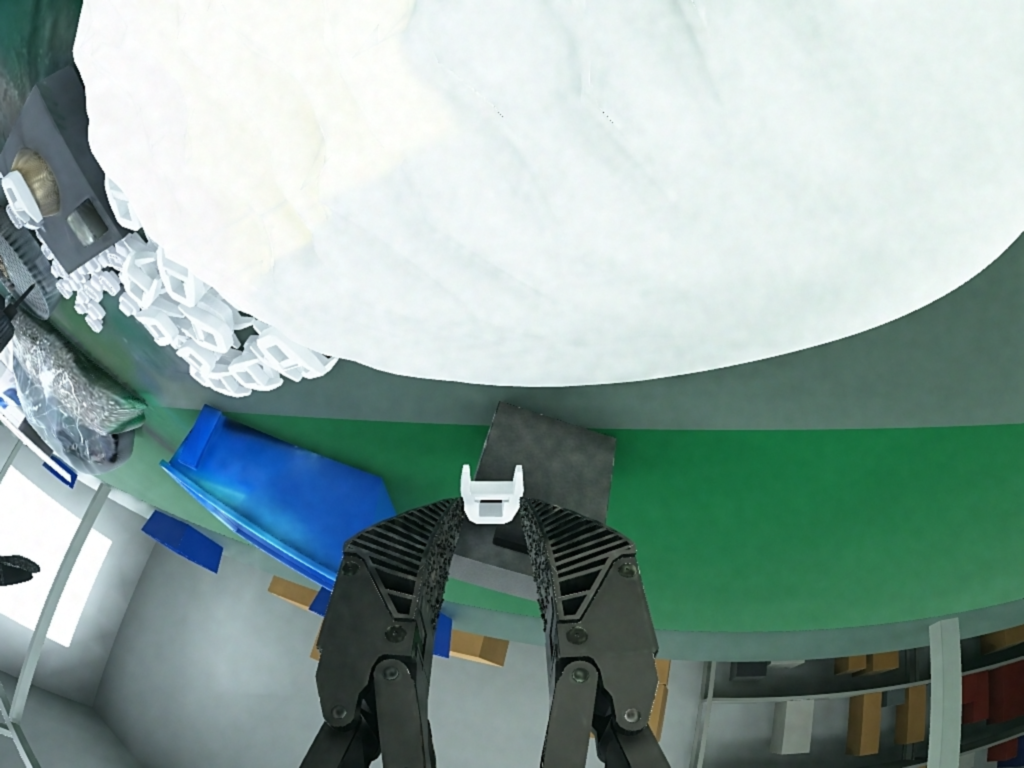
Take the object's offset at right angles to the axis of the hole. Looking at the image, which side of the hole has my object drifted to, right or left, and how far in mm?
Left, 14.5 mm

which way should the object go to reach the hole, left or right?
right

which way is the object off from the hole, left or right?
left

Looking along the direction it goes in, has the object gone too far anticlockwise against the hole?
Yes

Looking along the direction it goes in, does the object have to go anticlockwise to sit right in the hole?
No

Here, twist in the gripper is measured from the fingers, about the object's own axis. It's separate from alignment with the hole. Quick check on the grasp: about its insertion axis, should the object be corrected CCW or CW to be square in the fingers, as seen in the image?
CW

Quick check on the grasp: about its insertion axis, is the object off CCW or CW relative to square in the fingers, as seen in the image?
CCW

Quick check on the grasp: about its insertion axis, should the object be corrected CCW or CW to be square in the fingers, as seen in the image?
CW

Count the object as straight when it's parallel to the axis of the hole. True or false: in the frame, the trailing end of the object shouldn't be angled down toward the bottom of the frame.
False

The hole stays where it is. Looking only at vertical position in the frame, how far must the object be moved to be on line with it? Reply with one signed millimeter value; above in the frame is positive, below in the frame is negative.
-8.9 mm

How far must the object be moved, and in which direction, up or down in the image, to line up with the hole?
8.9 mm down

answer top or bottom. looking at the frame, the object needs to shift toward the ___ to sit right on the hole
bottom

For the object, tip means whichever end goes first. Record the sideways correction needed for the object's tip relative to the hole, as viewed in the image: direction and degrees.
Left, 8°

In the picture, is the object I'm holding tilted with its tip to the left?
No
